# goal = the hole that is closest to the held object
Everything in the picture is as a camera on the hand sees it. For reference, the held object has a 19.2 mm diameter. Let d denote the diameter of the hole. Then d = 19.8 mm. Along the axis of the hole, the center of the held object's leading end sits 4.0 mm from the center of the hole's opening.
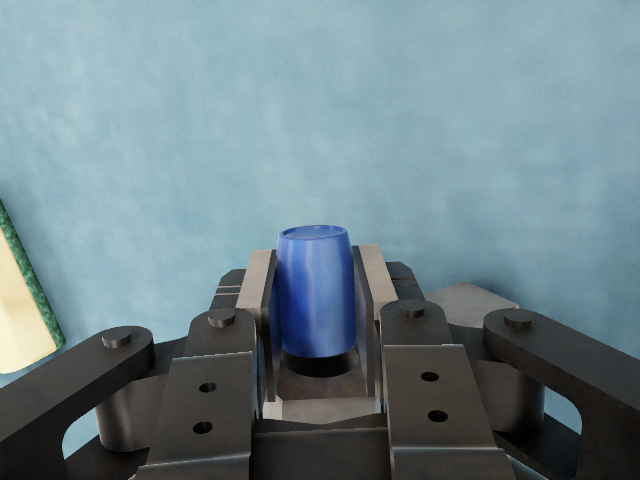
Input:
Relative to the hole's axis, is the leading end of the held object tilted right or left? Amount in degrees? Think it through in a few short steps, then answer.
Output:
Leading end at [319, 342]
20 mm back along its center line: [314, 267]
If it were straight, that would be at [321, 270]
The difference has a component of 6.8 px left
At about 4.09 px/mm, that's 6.8 / 4.09 = 1.7 mm
Its rear end leans asin(1.7 / 20) = 5° that way, so its leading end points right
So: right, 5 deg
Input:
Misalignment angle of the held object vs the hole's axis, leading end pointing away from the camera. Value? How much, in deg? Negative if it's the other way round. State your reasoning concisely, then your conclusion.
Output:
If it were straight, the held object would be seen about 60° from end-on
It's seen about 68° from end-on
Its rear end leans 68 - 60 = 8° away from the camera, so its leading end points towards the camera
So: -8
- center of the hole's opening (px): [319, 356]
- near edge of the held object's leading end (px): [318, 358]
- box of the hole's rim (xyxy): [280, 336, 357, 377]
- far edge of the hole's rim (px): [320, 336]
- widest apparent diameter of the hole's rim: 77 px
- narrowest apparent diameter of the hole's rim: 41 px
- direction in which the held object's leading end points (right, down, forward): [0.05, 0.97, 0.22]
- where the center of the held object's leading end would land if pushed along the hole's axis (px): [318, 356]
